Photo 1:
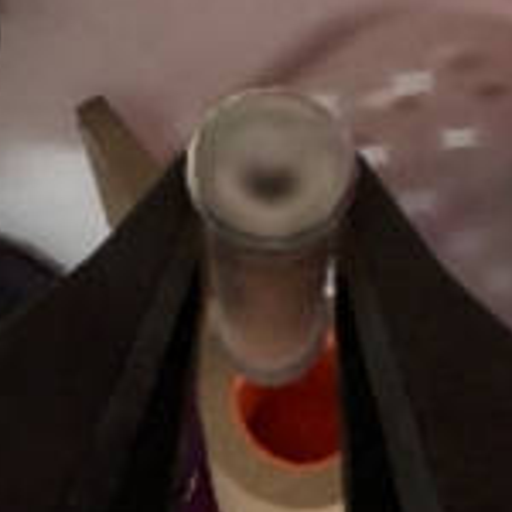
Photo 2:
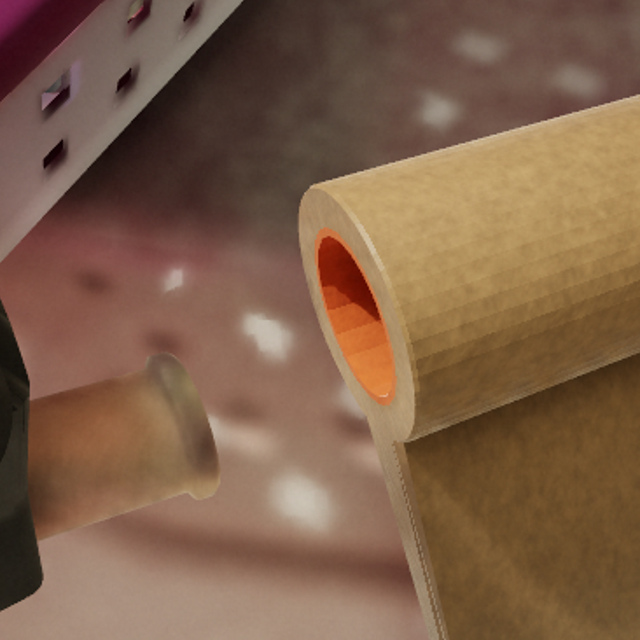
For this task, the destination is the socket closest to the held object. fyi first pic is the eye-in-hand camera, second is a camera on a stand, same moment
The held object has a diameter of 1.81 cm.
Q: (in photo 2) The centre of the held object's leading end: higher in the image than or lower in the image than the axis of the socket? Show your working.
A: Leading end at (193, 422), socket at (354, 318)
Gap along the axis ≈ 23.4 mm
Pushed straight in, it lands at (370, 360)
Its miss has a component of 45.3 px down in the image
Scale that way ≈ 7.8 px/mm
Offset = 45.3 / 7.8 = 5.8 mm
So: Lower
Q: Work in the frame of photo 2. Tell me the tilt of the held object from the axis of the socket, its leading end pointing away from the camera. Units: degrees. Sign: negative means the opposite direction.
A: 3
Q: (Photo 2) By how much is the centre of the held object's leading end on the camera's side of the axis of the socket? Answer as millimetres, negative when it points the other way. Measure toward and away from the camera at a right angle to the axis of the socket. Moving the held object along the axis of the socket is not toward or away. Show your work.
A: Photo 2: leading end at (193, 422), socket at (354, 318)
Photo 1: leading end at (269, 320), socket at (300, 390)
Let g be the gap along the axis, d the offset away from photo 2's camera, and s the offset downward in photo 2
s ≈ 5.8 mm
In photo 2 it looks 22.3 mm out along the axis: 0.96 g + 0.28 d - 0.01 s = 22.3
In photo 1 it looks 9.1 mm out along the axis: 0.3 g + 0.85 d + 0.43 s = 9.1
Solving: g = 23.4 mm, d = -0.5 mm
So: 0.5
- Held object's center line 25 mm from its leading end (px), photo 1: (270, 257)
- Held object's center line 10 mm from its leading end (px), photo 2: (109, 447)
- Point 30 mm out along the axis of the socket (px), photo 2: (120, 395)
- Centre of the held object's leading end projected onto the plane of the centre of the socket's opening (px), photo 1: (270, 373)
